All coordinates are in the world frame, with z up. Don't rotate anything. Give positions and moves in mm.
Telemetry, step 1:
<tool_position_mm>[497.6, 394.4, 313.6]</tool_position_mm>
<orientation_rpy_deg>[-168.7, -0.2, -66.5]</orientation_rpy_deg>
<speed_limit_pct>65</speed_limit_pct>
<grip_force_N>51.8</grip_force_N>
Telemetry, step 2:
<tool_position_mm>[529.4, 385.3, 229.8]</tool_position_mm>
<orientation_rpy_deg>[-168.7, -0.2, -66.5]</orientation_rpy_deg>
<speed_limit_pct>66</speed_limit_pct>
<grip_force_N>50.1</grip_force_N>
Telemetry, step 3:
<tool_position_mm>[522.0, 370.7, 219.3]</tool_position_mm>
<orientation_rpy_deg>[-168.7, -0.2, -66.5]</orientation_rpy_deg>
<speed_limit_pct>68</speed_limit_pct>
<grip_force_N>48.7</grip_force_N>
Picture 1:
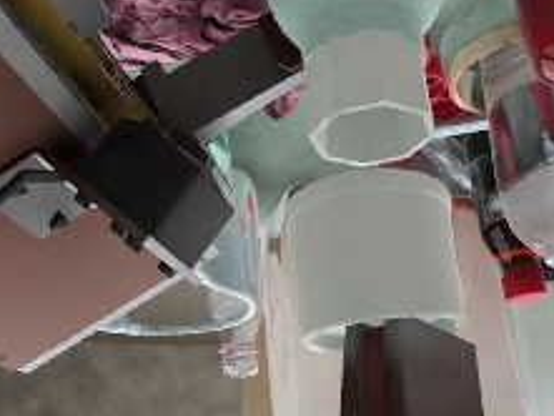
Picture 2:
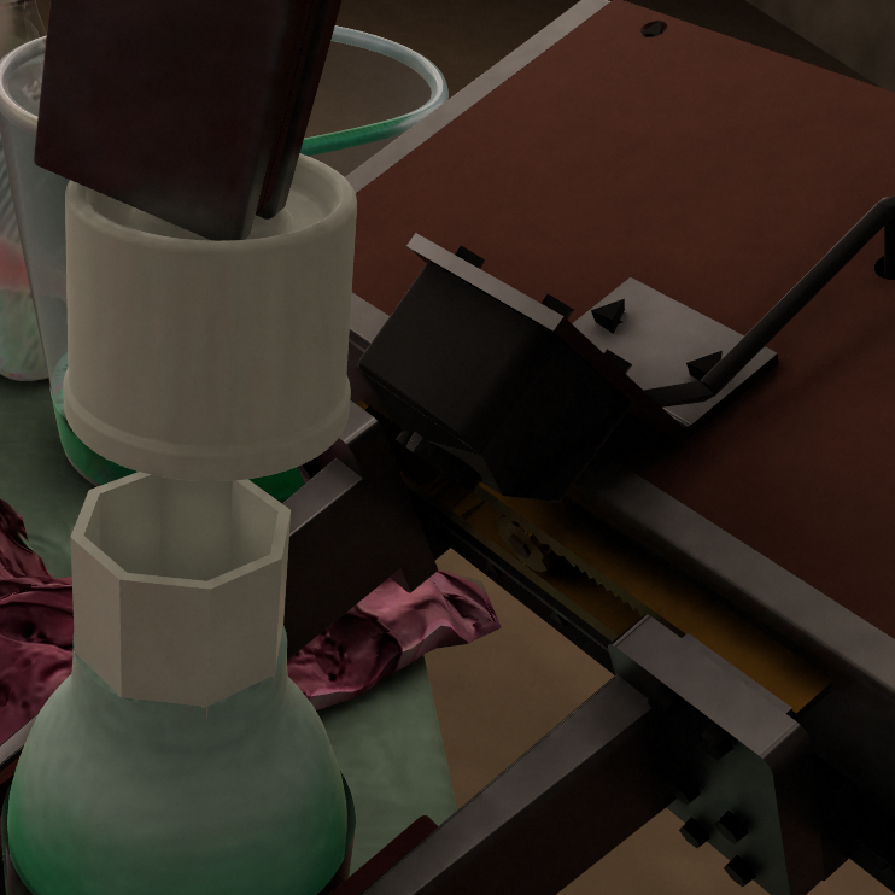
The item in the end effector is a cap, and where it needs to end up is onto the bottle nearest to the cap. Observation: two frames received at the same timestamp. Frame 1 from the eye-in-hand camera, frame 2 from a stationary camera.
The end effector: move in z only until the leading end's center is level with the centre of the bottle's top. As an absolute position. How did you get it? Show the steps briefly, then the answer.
Now at [522.0, 370.7, 219.3]
Move by [0.0, 0.0, -13.7]
x: 522.0 + 0.0 = 522.0
y: 370.7 + 0.0 = 370.7
z: 219.3 - 13.7 = 205.6
=> [522.0, 370.7, 205.6]
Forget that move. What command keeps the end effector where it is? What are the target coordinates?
[522.0, 370.7, 219.3]
